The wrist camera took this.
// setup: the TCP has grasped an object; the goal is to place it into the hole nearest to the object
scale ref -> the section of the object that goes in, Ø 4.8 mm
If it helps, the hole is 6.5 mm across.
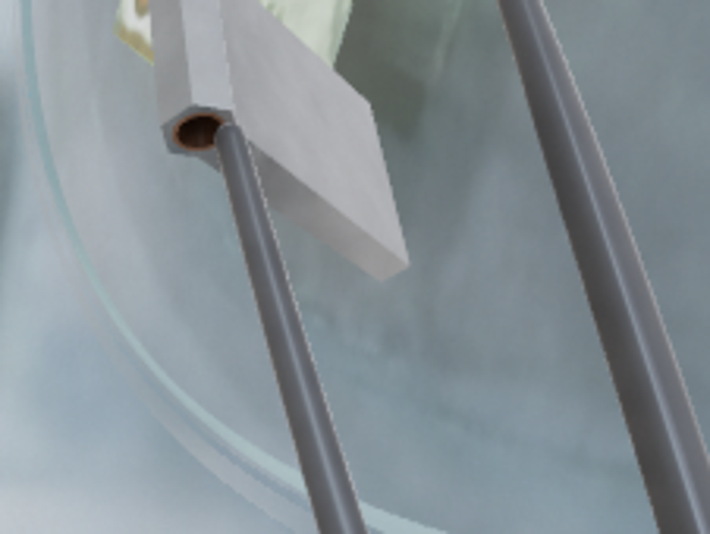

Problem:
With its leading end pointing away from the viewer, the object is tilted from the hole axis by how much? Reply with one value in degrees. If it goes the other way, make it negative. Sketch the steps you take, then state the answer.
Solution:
Leading end at x=227, y=130
50 mm back along its center line: x=314, y=436
If it were straight, that would be at x=280, y=449
The difference has a component of 5.6 px toward the viewer
At about 3.99 px/mm, that's 5.6 / 3.99 = 1.4 mm
Its back end leans asin(1.4 / 50) = 2° that way, so its leading end points away from the viewer
Final answer: 2
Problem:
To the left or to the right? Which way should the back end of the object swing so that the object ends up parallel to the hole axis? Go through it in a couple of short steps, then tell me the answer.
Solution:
Leading end at x=227, y=130
50 mm back along its center line: x=314, y=436
If it were straight, that would be at x=280, y=449
The difference has a component of 35.6 px to the right
At about 8.61 px/mm, that's 35.6 / 8.61 = 4.1 mm
Its back end leans asin(4.1 / 50) = 5° that way, so its leading end points to the left
Final answer: left
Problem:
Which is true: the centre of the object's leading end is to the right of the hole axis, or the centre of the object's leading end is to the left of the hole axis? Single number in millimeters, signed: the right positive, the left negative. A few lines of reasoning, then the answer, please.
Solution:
Leading end at x=227, y=130, hole at x=200, y=132
Gap along the axis ≈ 1.2 mm
Pushed straight in, it lands at x=226, y=124
Its miss has a component of 27.4 px to the right
Scale that way ≈ 7.22 px/mm
Offset = 27.4 / 7.22 = 3.8 mm
Final answer: 3.8
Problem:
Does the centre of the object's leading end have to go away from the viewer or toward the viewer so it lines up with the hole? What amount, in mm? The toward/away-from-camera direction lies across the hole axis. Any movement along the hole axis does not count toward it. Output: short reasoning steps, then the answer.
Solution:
Leading end at x=227, y=130, hole at x=200, y=132
Gap along the axis ≈ 1.2 mm
Pushed straight in, it lands at x=226, y=124
Its miss has a component of 3.9 px toward the viewer
Scale that way ≈ 4.82 px/mm
Offset = 3.9 / 4.82 = 0.8 mm
Final answer: away, 0.8 mm
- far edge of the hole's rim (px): x=202, y=147
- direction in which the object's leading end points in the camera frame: [-0.32, -0.84, 0.44]
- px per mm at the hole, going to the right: 7.2
